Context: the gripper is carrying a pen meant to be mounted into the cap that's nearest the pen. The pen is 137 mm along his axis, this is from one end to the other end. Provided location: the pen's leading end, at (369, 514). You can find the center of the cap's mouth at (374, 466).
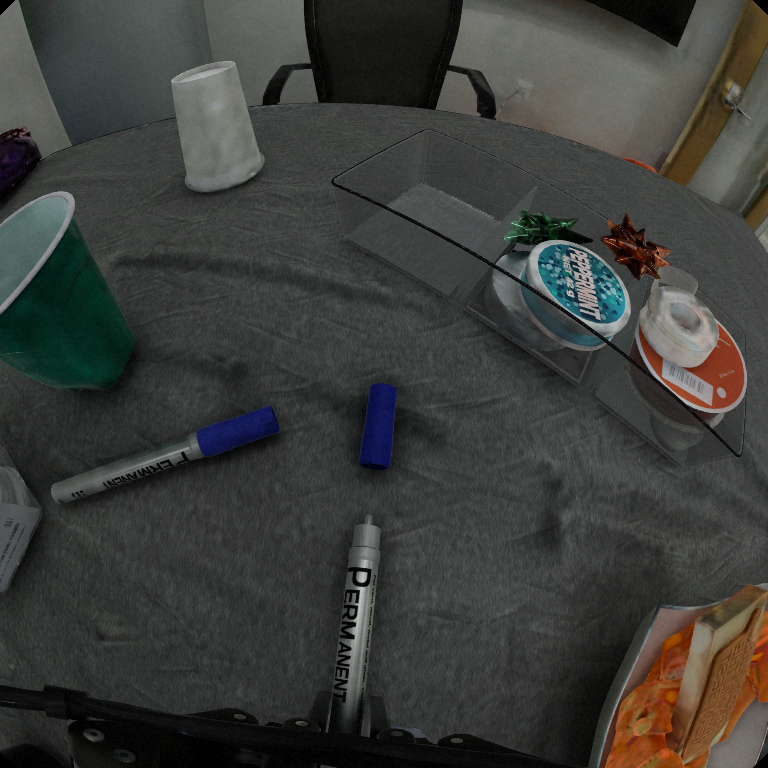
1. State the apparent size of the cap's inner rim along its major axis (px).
27 px

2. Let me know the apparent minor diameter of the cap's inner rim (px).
6 px

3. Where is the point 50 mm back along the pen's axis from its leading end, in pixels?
(357, 613)

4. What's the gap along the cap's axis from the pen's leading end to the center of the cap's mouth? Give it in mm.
26 mm

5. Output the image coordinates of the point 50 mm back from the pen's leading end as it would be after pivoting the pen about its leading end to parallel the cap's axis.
(357, 611)

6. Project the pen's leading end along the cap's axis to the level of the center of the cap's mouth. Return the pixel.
(375, 464)

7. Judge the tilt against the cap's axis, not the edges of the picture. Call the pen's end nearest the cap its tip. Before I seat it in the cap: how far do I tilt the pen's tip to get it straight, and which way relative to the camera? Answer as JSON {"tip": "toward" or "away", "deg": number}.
{"tip": "toward", "deg": 16}

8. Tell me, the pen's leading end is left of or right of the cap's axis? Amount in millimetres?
0 mm

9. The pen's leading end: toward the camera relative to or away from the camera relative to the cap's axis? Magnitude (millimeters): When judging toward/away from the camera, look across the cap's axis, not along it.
Can't tell exactly from this view: somewhere between 12 mm toward and 2 mm toward. I'd look again from closer, or from another side.

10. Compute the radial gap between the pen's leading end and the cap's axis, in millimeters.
4 mm
